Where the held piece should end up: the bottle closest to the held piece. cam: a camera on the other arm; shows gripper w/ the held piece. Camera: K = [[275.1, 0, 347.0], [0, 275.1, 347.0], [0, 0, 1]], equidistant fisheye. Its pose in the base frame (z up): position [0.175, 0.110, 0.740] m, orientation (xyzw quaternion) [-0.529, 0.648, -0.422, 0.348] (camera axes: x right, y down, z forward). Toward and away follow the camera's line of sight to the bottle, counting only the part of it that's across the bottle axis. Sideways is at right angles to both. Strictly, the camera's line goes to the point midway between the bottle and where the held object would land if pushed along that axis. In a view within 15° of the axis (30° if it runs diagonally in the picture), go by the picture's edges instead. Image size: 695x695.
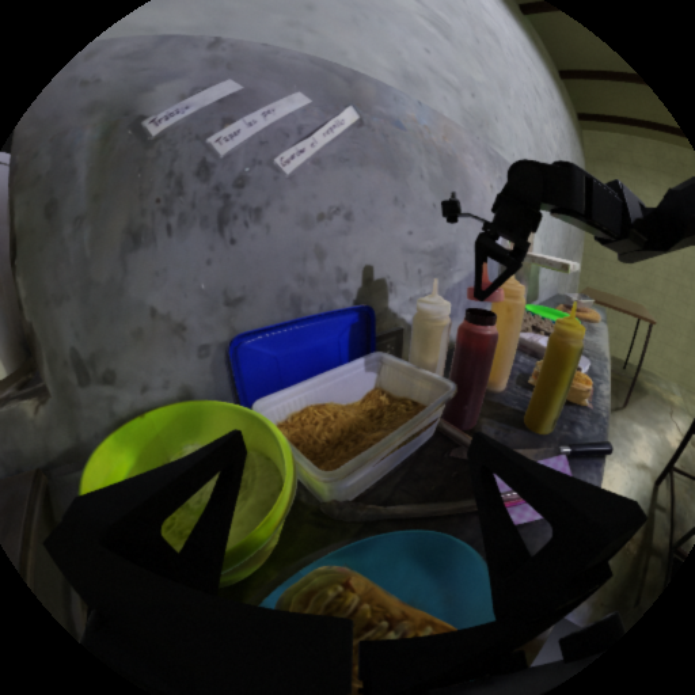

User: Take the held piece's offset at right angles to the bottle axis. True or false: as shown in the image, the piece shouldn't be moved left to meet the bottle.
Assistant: False
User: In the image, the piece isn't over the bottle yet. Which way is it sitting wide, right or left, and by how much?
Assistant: Right, 3.8 mm
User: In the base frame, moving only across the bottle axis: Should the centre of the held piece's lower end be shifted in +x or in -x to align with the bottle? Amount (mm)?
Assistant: Hard to tell from this view: probably between 3.0 mm +x and 17.0 mm +x. A closer look or another angle would help.
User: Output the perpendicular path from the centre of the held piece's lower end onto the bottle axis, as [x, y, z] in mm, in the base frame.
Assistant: [5.9, 0.0, 0.0]
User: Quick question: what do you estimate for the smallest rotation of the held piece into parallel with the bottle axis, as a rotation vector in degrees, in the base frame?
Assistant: [3, -6, 0]
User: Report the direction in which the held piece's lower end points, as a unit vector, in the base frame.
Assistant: [-0.11, -0.06, -0.99]
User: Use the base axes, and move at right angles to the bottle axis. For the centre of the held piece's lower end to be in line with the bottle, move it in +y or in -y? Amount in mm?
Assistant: Can't tell exactly from this view: somewhere between 3.0 mm -y and 9.0 mm +y. A closer look or another angle would help.
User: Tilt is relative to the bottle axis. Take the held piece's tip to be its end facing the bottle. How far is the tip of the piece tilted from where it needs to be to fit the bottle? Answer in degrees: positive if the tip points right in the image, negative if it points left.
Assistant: +6°
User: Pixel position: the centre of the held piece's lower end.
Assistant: (485, 299)
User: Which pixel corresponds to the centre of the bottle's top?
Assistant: (481, 312)
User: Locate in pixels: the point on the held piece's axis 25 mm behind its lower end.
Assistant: (485, 282)
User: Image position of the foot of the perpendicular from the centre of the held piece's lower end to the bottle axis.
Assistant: (483, 298)
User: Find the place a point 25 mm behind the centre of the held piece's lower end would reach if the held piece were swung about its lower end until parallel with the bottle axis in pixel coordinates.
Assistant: (487, 282)
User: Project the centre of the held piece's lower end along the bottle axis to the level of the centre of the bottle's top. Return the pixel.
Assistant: (483, 313)
